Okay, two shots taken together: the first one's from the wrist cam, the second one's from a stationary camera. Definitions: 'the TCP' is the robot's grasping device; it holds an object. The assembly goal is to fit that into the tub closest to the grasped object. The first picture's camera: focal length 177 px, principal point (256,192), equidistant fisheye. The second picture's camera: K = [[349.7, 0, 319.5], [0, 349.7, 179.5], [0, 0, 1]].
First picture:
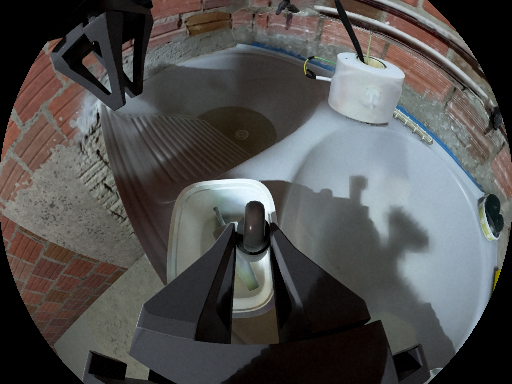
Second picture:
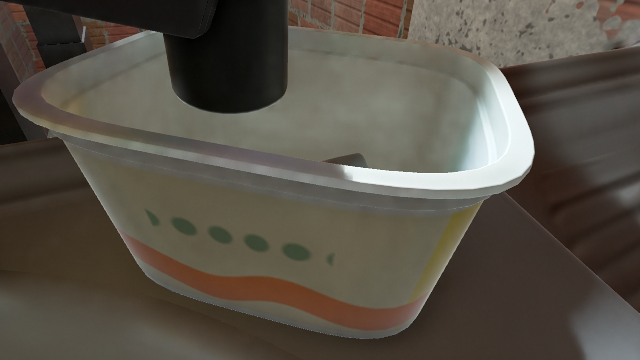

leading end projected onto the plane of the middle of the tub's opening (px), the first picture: (252,247)
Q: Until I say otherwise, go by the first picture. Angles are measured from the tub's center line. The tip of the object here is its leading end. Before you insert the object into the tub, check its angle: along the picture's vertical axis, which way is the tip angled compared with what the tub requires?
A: Down
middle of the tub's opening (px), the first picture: (220,242)
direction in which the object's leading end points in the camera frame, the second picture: [-0.10, 0.74, 0.67]
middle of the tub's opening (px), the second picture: (289,69)
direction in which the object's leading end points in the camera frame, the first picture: [-0.05, 0.56, 0.83]
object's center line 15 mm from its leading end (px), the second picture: (226,12)
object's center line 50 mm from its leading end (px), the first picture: (254,217)
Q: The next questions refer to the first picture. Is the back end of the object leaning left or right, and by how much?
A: Right, 4°
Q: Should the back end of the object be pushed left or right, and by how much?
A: Left, 4°
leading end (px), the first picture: (251,246)
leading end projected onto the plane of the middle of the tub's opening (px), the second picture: (233,102)
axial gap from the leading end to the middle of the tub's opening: 3.7 mm
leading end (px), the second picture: (231,86)
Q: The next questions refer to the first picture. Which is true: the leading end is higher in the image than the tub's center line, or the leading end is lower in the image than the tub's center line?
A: lower
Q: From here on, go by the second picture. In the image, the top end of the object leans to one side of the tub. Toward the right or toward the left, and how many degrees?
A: Toward the right, 2°
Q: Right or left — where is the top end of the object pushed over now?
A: It is pushed over to the right.
